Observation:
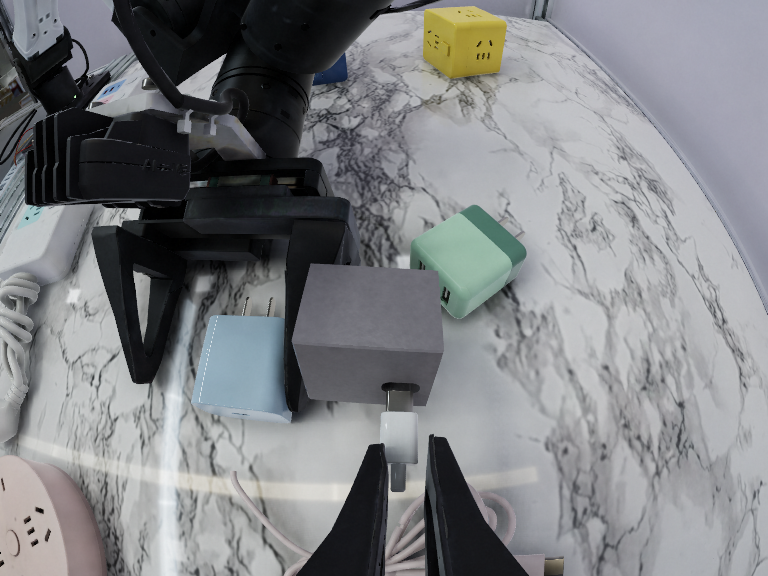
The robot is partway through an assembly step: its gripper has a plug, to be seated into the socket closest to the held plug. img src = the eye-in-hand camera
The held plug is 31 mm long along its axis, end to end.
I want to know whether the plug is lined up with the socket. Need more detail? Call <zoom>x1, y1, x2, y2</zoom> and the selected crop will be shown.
<zoom>320, 330, 470, 480</zoom>
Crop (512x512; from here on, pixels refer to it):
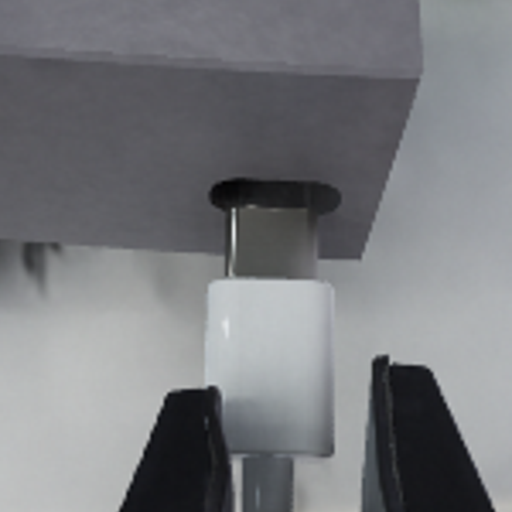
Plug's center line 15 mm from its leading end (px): [269, 373]
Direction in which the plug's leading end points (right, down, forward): [0.03, -0.81, 0.59]
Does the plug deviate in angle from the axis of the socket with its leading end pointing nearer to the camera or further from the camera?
Nearer
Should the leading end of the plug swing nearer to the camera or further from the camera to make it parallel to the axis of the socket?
Further
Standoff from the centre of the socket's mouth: 1 mm
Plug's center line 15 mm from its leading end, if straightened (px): [268, 368]
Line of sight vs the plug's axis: 70.3°
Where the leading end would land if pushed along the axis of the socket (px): [272, 201]
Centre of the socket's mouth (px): [275, 198]
